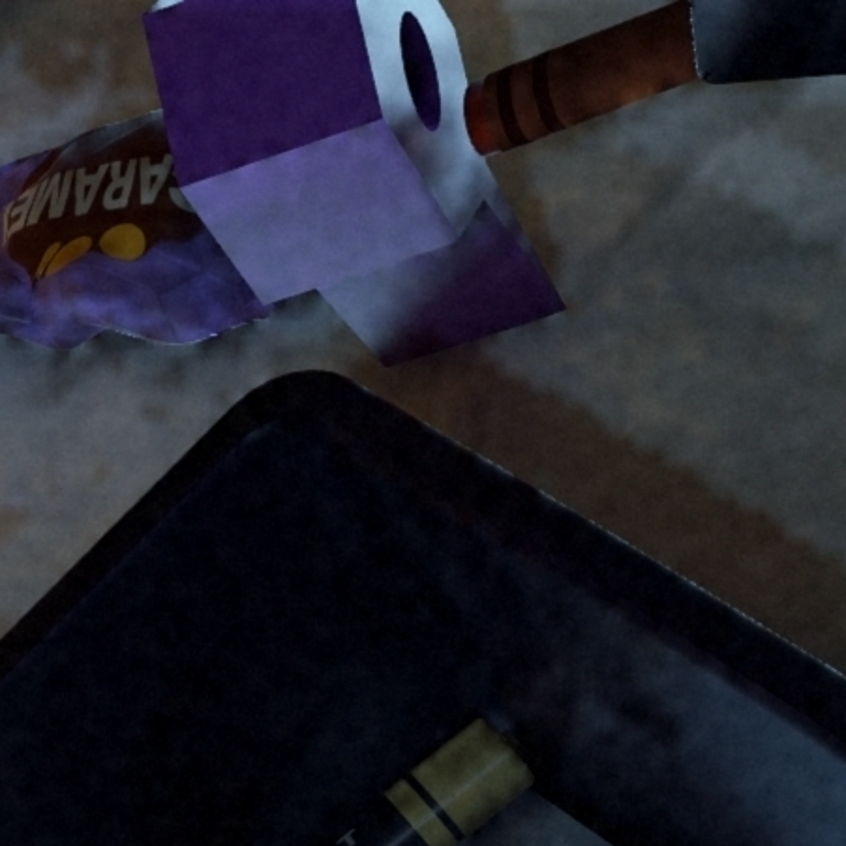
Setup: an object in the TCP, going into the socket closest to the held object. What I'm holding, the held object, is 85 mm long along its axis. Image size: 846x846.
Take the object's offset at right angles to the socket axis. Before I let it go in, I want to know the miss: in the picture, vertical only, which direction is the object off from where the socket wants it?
Down
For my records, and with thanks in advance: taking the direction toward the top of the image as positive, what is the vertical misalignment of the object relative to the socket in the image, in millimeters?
-8 mm
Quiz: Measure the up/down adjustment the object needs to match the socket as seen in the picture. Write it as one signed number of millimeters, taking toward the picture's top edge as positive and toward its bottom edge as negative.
+8 mm
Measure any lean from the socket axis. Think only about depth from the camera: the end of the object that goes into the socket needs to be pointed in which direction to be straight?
Toward the camera
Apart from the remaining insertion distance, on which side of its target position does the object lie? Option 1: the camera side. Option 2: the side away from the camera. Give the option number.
2
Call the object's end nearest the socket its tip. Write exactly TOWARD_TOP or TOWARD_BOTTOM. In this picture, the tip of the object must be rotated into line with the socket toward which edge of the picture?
TOWARD_TOP
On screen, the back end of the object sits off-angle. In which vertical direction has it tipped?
Up
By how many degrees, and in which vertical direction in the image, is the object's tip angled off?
2° down
